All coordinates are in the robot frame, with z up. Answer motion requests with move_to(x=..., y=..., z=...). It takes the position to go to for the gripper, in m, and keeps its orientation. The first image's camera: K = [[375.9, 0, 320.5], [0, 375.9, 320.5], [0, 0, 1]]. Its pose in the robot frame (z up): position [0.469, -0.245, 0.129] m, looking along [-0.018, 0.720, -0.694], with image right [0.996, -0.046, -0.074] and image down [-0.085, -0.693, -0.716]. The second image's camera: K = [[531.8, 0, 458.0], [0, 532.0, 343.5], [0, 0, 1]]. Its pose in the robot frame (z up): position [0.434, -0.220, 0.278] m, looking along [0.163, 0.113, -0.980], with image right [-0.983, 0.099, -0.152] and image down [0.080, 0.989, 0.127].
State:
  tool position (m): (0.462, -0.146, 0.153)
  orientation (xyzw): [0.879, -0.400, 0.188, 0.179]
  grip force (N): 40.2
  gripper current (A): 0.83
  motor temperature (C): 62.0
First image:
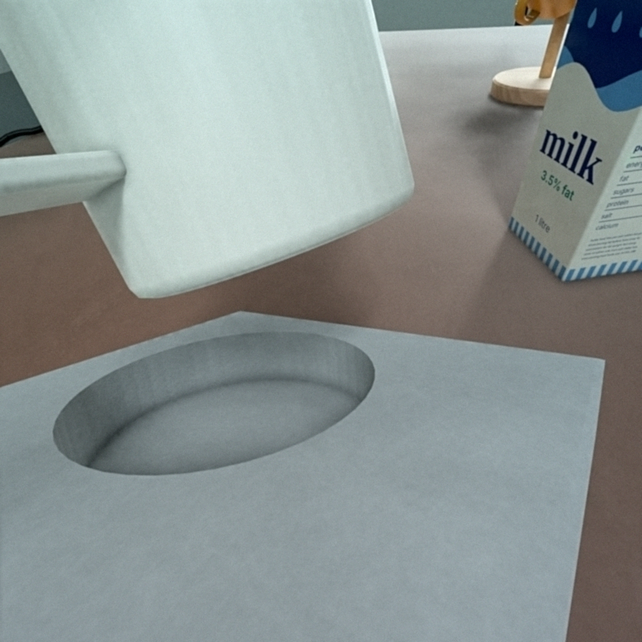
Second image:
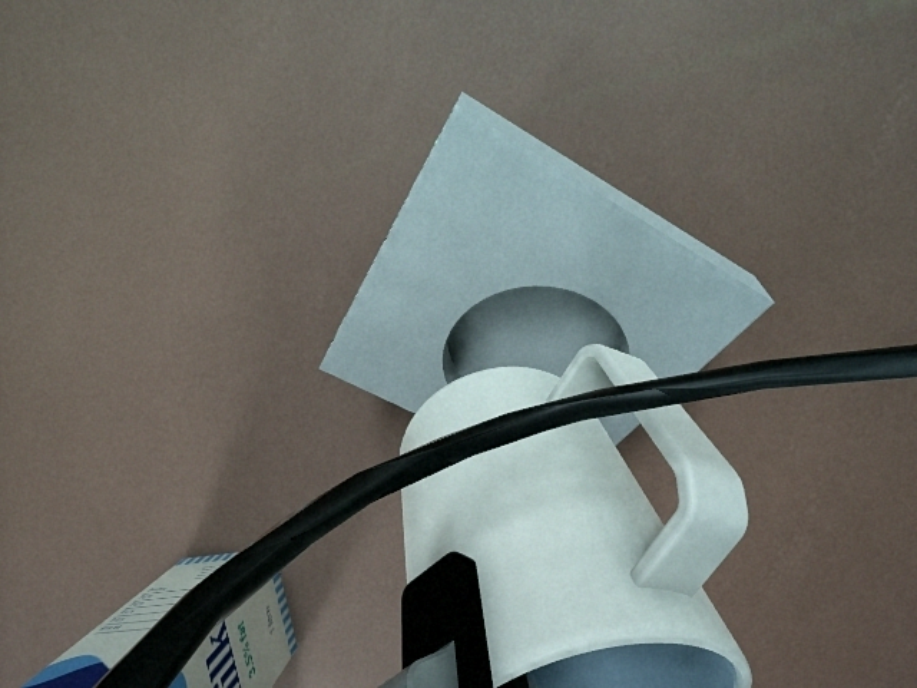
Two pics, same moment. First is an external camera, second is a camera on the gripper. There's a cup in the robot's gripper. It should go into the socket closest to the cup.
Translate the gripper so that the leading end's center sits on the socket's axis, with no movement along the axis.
move_to(x=0.446, y=-0.157, z=0.159)
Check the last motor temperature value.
62.0 C
